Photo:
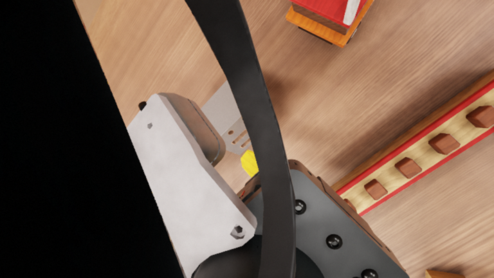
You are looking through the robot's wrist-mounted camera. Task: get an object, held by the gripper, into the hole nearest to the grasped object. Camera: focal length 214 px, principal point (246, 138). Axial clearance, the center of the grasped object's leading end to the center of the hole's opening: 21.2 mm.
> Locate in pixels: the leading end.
(245, 154)
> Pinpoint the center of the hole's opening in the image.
(240, 137)
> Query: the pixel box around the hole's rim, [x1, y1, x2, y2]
[232, 129, 248, 143]
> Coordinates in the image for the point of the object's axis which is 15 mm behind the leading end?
(252, 165)
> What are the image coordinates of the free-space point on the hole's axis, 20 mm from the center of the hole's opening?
(247, 151)
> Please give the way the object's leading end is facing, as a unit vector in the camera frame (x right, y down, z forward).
[-0.48, -0.67, 0.57]
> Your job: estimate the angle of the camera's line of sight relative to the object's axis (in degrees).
58 degrees
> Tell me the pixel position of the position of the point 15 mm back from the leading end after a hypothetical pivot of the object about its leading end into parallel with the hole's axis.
(251, 165)
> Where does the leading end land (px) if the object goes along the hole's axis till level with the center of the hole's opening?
(236, 138)
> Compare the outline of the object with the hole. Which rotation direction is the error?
Counterclockwise
